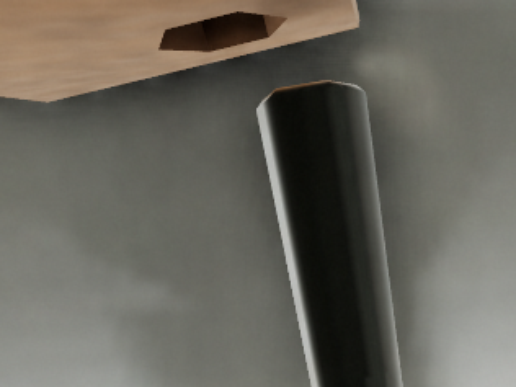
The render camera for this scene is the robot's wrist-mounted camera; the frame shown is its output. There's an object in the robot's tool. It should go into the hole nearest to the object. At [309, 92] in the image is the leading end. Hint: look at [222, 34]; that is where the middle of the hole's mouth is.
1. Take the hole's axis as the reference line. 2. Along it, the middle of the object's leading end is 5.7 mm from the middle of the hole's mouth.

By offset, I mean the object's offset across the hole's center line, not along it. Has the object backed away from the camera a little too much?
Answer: No
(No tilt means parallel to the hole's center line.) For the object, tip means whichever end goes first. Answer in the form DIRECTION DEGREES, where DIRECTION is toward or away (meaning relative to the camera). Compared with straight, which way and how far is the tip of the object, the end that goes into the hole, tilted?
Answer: away 4
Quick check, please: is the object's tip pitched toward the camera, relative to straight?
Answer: No
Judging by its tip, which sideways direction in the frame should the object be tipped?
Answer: Left
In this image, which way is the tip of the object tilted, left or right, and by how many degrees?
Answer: Right, 4 degrees
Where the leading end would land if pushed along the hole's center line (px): [289, 6]
